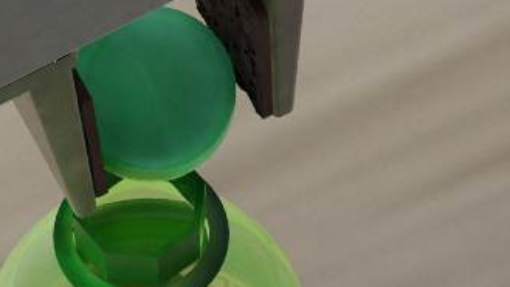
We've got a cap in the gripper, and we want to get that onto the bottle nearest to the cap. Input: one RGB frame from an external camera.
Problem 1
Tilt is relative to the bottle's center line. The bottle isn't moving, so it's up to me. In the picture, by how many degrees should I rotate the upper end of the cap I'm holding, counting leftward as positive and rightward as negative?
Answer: 2.3°
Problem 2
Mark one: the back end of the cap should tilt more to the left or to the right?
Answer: left
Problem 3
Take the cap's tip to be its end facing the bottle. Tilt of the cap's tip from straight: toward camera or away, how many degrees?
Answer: Away, 19.0°
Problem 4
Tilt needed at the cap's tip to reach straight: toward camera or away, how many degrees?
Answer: Toward, 19.0°
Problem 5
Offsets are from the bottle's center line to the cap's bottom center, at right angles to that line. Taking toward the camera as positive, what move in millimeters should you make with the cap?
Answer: 11.5 mm
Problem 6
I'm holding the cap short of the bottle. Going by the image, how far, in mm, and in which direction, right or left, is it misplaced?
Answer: 2.7 mm, right
